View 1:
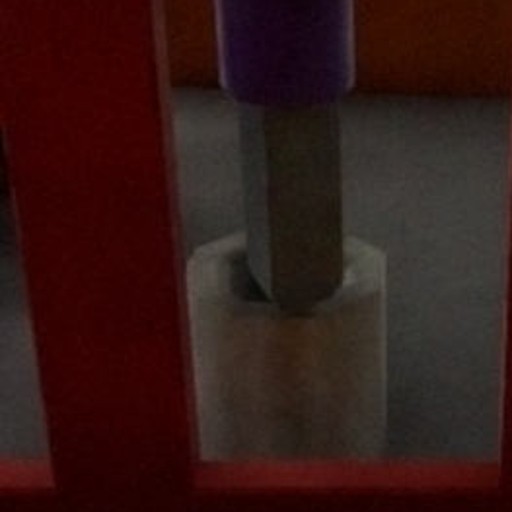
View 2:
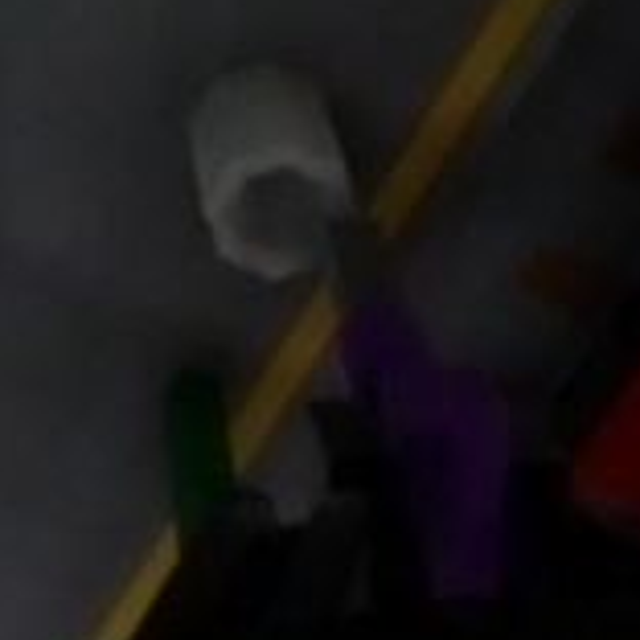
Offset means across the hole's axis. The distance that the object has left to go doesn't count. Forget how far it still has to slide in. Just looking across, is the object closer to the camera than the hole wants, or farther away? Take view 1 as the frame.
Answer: closer
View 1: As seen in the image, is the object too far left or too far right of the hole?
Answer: Too far right
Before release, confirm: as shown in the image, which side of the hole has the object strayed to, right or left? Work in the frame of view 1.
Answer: Right
